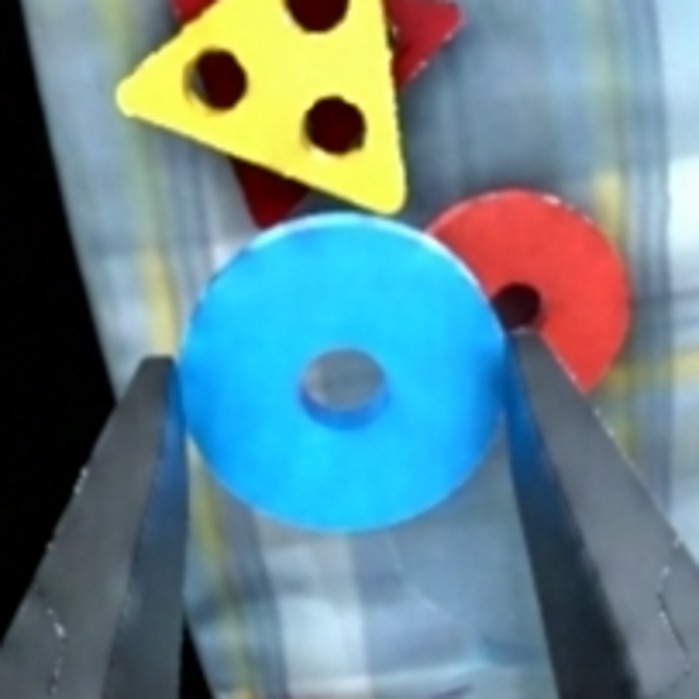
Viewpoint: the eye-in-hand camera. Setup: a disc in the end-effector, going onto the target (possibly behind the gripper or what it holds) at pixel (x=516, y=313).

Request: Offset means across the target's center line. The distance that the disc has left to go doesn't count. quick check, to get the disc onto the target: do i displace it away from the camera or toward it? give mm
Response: away from the camera, 12 mm

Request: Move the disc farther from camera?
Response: Yes

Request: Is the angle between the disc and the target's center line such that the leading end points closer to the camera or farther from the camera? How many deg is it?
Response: 1° closer

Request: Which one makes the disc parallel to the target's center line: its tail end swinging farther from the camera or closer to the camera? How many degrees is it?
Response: 1° closer

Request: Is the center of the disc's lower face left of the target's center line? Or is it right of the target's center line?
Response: left

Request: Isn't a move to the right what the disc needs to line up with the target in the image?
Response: Yes
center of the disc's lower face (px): (342, 368)
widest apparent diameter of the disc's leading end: 313 px
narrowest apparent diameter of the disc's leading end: 290 px
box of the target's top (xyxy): [401, 198, 628, 418]
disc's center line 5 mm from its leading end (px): (343, 382)
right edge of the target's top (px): (629, 288)
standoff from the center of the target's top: 0.043 m
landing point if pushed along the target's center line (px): (351, 284)
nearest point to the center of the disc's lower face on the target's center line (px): (559, 403)
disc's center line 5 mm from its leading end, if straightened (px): (340, 382)
